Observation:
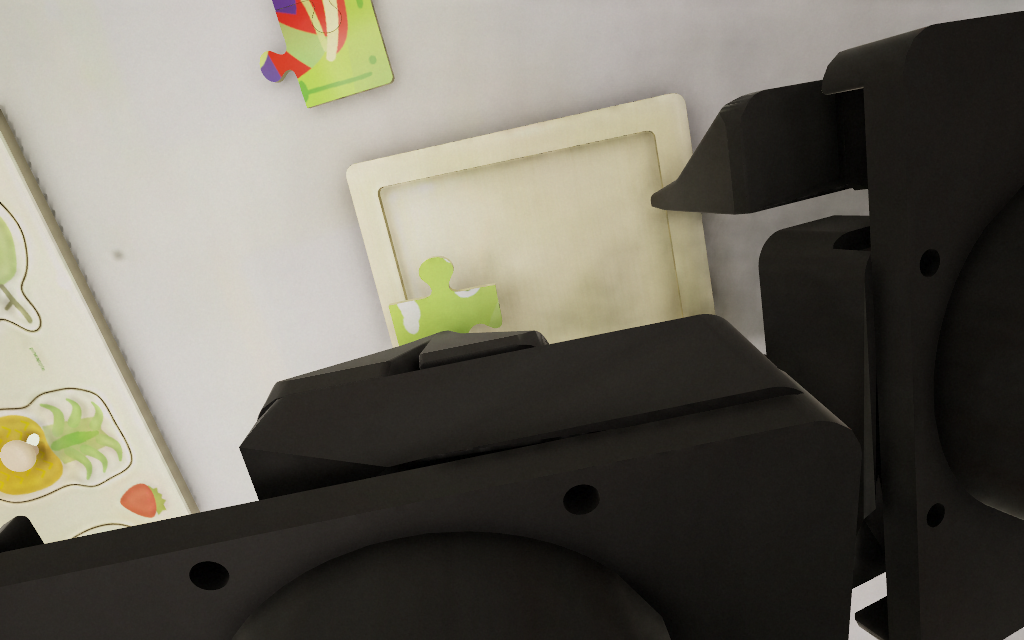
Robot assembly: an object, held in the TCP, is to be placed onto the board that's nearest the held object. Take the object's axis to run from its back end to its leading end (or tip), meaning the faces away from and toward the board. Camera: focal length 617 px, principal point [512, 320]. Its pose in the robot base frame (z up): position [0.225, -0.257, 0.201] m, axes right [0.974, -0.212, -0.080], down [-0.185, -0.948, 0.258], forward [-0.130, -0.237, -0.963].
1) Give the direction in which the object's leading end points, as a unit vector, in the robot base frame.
[-0.11, 0.06, -0.99]
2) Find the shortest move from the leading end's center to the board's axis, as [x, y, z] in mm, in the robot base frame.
[23.6, 1.3, 0.0]
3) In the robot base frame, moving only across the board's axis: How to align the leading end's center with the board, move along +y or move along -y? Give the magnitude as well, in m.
0.0013 m +y
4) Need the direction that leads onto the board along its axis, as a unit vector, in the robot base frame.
[0.00, 0.00, -1.00]
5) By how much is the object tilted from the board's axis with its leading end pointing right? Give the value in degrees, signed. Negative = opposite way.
-7.1
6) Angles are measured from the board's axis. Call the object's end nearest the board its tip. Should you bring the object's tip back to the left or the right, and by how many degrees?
The right, 7.1°
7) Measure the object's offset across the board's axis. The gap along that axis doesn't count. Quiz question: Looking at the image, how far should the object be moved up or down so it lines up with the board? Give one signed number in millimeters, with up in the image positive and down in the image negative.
+6.3 mm
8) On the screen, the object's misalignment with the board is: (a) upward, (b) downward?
(b) downward
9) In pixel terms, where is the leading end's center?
[454, 342]
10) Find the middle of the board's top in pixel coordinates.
[541, 293]
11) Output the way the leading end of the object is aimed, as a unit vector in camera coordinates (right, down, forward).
[-0.04, -0.29, 0.96]
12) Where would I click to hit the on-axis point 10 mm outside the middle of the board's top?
[539, 300]
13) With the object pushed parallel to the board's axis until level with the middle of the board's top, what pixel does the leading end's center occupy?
[472, 311]
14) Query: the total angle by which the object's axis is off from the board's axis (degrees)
7.3
